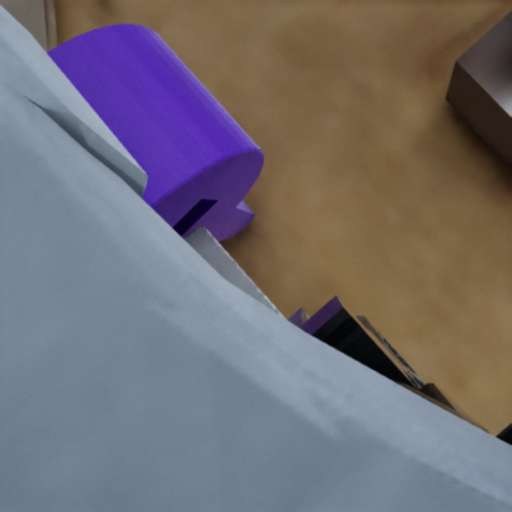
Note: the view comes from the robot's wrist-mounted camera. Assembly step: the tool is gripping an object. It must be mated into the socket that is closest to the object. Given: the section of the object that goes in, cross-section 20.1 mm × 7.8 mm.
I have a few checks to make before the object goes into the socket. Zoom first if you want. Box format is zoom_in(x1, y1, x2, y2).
zoom_in(40, 130, 250, 340)
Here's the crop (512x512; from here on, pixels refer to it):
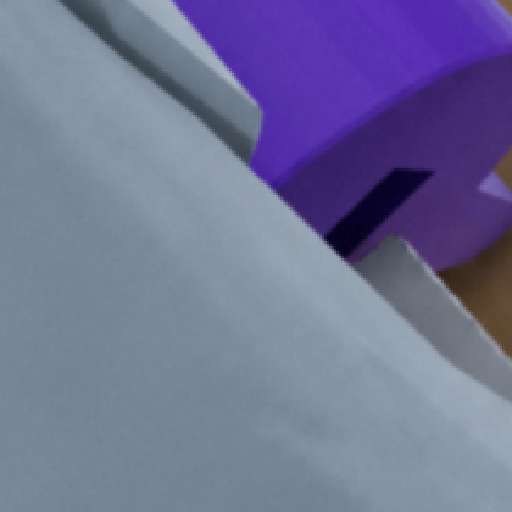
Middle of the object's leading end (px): (327, 295)
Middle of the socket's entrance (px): (332, 251)
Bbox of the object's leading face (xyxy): [246, 226, 405, 360]
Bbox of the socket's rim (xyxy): [224, 168, 435, 334]
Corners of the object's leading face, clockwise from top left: (246, 353), (389, 226), (405, 239), (269, 360)
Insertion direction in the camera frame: [-0.65, -0.75, 0.12]
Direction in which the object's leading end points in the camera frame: [-0.65, -0.74, 0.18]
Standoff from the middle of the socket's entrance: 2.8 mm
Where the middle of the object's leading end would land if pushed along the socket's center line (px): (311, 275)

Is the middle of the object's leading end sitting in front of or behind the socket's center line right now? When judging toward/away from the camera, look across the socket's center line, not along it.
Behind

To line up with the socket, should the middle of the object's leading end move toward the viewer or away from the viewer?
Toward

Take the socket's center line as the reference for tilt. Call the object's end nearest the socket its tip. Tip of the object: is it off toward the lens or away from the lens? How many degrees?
Away from the lens, 4°

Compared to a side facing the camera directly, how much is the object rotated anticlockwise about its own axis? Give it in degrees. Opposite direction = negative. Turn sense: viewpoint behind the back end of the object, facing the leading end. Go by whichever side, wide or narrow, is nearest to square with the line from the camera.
7

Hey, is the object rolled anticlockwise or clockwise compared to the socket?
Clockwise

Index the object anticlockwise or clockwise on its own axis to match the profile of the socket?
Anticlockwise

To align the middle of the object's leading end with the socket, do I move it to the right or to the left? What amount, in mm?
3.4 mm right

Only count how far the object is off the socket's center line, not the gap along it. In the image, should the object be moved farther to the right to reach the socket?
Yes
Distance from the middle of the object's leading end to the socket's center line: 4.3 mm
